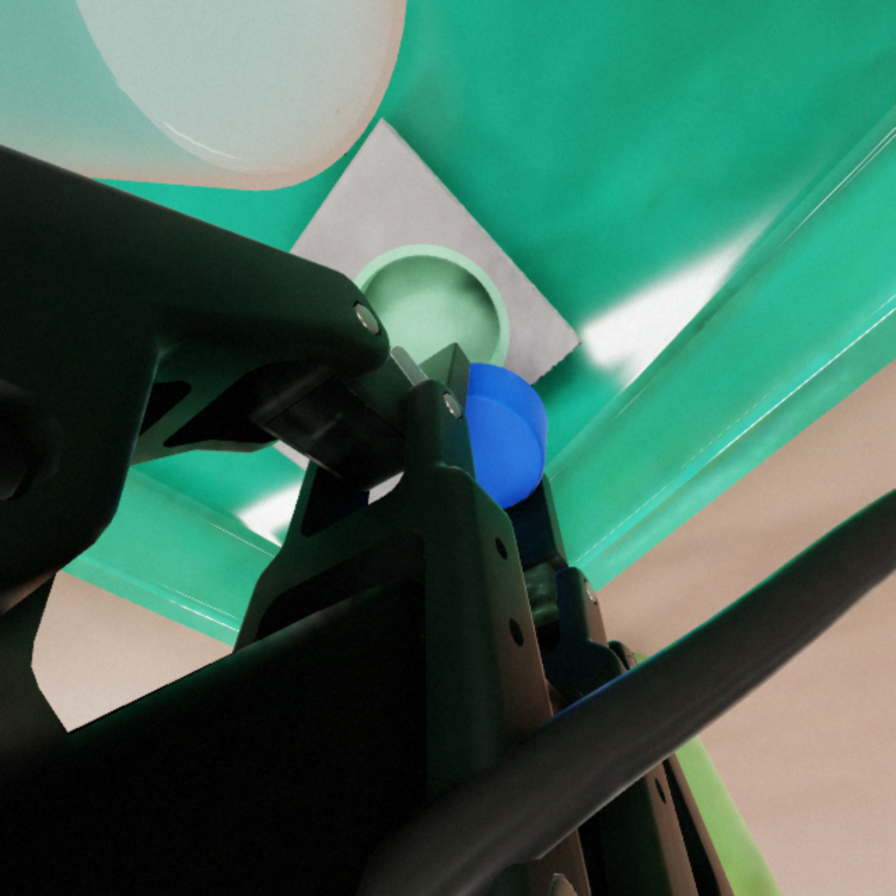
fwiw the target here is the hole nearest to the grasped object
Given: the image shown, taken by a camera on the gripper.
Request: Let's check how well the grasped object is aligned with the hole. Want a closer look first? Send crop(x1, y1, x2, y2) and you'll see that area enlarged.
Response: crop(230, 150, 700, 620)
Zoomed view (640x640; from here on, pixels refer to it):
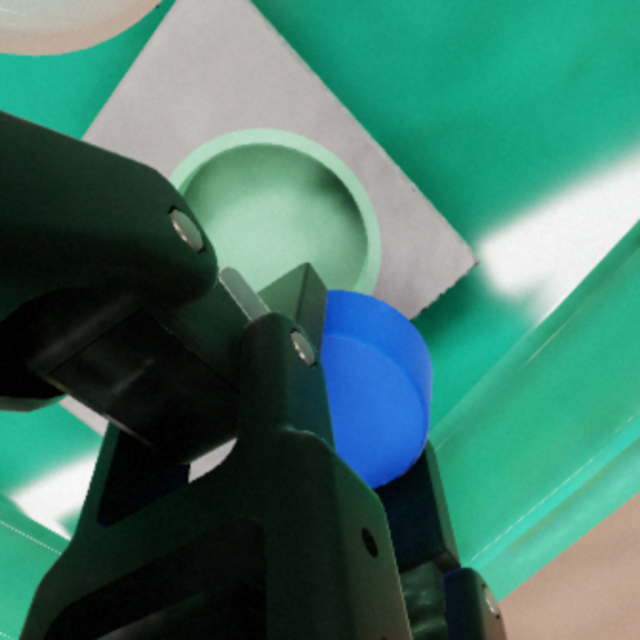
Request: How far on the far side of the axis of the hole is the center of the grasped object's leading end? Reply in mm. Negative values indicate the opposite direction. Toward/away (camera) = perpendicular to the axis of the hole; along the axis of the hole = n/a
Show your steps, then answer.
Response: Leading end at (340, 374), hole at (264, 255)
Gap along the axis ≈ 5.1 mm
Pushed straight in, it lands at (340, 363)
Its miss has a component of 92.1 px away from the camera
Scale that way ≈ 4.54 px/mm
Offset = 92.1 / 4.54 = 20.3 mm
Final answer: 20.3
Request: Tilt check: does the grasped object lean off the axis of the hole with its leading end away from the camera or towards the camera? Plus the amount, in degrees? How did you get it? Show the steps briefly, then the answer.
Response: If it were straight, the grasped object would be seen about 26° from end-on
It's seen about 33° from end-on
Its rear end leans 33 - 26 = 7° away from the camera, so its leading end points towards the camera
Final answer: towards, 7°
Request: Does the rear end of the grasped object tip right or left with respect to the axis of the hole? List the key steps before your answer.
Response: Leading end at (340, 374)
10 mm back along its center line: (332, 400)
If it were straight, that would be at (339, 396)
The difference has a component of 6.5 px left
At about 5.09 px/mm, that's 6.5 / 5.09 = 1.3 mm
Its rear end leans asin(1.3 / 10) = 7° that way, so its leading end points right
Final answer: left
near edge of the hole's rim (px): (280, 144)
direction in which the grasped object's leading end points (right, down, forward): [0.22, -0.56, 0.80]
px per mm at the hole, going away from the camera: 4.9
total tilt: 10°
